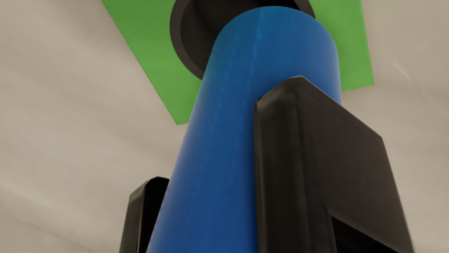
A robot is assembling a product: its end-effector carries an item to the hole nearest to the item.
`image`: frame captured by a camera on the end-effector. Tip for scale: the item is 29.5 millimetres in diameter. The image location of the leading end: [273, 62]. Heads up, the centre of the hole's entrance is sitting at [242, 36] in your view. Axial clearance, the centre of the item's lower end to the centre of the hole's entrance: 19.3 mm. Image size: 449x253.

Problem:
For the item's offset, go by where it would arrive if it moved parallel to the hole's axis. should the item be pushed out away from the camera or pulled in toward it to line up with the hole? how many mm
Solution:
pushed out away from the camera, 5.9 mm
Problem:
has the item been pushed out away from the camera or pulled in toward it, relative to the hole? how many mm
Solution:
pulled in toward the camera, 5.9 mm
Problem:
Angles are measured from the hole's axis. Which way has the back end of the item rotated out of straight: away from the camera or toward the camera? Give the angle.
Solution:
Toward the camera, 2°
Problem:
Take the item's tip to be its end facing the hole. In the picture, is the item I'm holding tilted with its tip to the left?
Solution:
No
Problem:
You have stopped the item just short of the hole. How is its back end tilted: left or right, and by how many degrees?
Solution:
Left, 3°
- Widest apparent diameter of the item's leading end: 126 px
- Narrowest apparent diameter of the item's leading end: 106 px
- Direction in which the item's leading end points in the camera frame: [0.15, -0.67, 0.73]
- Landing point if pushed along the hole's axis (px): [275, 19]
